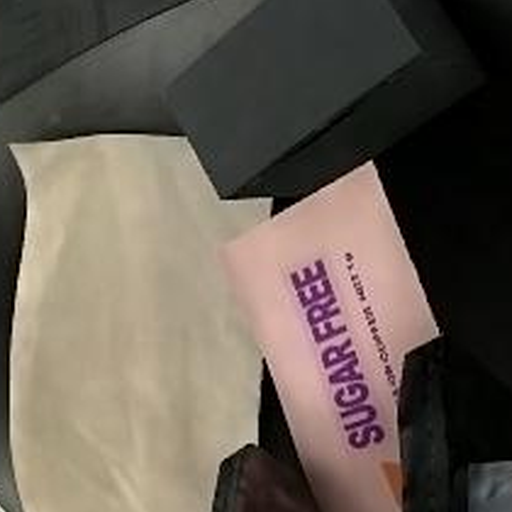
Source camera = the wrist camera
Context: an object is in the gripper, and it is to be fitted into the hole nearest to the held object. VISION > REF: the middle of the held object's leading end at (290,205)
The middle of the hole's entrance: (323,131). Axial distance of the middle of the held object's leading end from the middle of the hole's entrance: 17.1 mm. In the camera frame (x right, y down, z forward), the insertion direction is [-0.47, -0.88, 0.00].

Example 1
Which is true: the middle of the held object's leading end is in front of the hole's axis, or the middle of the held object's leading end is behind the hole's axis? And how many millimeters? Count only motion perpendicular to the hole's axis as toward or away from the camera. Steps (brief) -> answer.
Leading end at (290,205), hole at (323,131)
Gap along the axis ≈ 17.1 mm
Pushed straight in, it lands at (246,126)
Its miss has a component of 42.6 px toward the viewer
Scale that way ≈ 1.68 px/mm
Offset = 42.6 / 1.68 = 25.4 mm
So: 25.4 mm in front

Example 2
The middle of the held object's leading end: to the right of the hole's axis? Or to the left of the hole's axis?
left

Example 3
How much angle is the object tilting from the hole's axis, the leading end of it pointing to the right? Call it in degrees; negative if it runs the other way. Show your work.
Leading end at (290,205)
50 mm back along its center line: (393,475)
If it were straight, that would be at (428,459)
The difference has a component of 37.5 px to the left
At about 5.85 px/mm, that's 37.5 / 5.85 = 6.4 mm
Its back end leans asin(6.4 / 50) = 7° that way, so its leading end points to the right
So: 7
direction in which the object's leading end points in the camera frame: [-0.35, -0.94, 0.02]
